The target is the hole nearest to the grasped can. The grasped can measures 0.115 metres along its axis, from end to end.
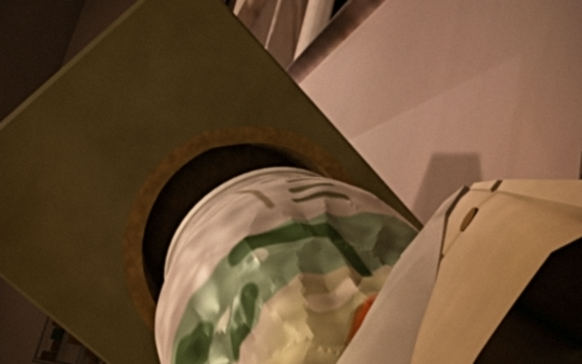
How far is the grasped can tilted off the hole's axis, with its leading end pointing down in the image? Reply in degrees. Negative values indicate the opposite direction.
-20

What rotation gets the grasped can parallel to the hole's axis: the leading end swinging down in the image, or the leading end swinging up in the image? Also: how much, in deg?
Down, 20°

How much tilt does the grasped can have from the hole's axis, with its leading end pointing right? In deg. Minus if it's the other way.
-7

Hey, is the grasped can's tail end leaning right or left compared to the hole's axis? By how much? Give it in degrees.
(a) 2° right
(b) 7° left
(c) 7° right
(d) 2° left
c
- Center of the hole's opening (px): (254, 248)
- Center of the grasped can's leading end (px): (267, 260)
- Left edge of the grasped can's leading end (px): (164, 274)
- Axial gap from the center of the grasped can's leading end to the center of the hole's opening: 18.8 mm
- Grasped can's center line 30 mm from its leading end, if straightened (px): (299, 290)
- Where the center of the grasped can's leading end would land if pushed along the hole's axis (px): (253, 248)
